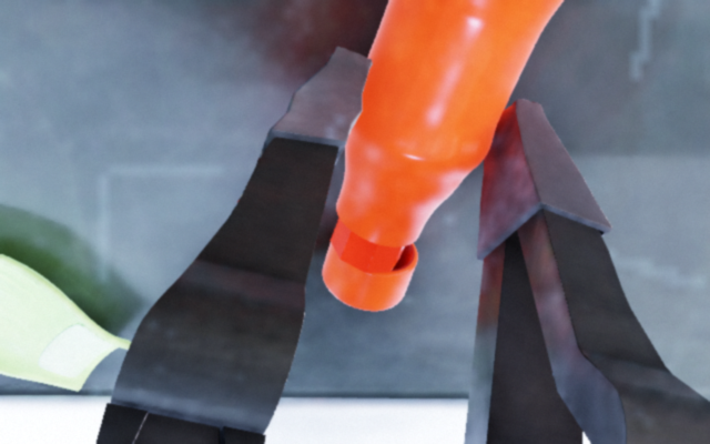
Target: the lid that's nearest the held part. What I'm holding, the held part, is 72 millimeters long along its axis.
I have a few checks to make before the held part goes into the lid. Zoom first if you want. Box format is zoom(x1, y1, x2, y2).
zoom(190, 10, 560, 380)
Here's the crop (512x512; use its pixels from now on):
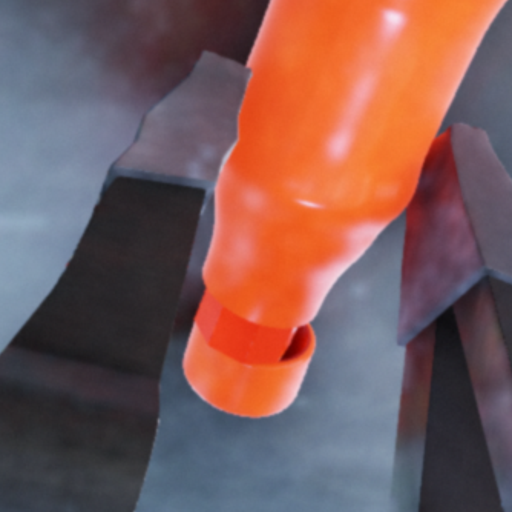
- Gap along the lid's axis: 3 mm
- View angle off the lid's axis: 53 degrees
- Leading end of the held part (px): [241, 332]
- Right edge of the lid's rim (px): [307, 342]
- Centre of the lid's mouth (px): [257, 324]
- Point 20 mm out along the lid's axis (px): [291, 227]
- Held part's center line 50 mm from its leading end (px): [360, 53]
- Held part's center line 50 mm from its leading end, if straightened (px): [338, 49]
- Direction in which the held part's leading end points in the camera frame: [-0.31, 0.77, 0.55]
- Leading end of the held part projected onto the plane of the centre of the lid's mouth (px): [237, 346]
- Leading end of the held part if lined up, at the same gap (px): [262, 311]
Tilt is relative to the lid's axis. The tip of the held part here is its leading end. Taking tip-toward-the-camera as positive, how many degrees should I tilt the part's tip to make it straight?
-2 degrees
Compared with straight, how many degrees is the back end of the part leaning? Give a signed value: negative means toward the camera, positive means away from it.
+2°
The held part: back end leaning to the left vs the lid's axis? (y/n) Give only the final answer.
No
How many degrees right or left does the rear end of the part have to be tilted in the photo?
3° left.
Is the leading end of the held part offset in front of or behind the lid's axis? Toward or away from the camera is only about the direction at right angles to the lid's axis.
In front
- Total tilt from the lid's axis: 4 degrees
